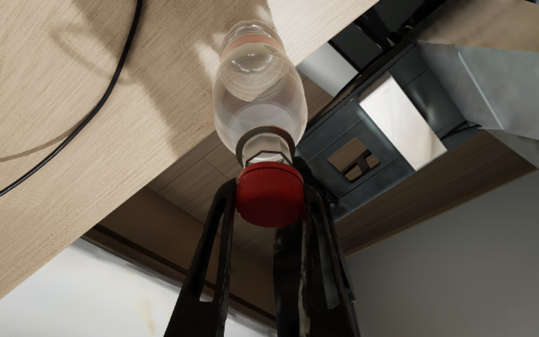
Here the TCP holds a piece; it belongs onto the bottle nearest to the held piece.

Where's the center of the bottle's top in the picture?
(268, 169)
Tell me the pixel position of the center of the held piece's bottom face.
(270, 182)
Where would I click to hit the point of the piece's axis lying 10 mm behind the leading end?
(269, 199)
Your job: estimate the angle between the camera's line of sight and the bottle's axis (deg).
39
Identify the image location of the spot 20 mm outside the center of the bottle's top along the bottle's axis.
(271, 197)
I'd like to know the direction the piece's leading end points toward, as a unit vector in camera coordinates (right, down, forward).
[0.06, -0.77, 0.63]
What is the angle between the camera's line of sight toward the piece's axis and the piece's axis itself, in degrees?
53
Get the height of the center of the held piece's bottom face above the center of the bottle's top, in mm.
11.8
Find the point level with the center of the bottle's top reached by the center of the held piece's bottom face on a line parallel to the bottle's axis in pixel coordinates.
(268, 167)
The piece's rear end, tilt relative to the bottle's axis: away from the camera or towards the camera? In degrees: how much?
12 degrees away
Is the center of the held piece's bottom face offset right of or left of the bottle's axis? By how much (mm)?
0.5 mm right
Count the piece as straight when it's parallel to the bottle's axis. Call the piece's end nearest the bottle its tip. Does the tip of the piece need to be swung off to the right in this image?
No.
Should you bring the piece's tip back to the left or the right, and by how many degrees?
The left, 9°
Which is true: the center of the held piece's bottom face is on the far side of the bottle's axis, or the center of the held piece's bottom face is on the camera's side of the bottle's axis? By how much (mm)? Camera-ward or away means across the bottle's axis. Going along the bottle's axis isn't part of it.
1.8 mm to the camera's side
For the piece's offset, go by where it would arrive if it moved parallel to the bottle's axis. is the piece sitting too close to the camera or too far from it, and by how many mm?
too close to the camera, 1.8 mm
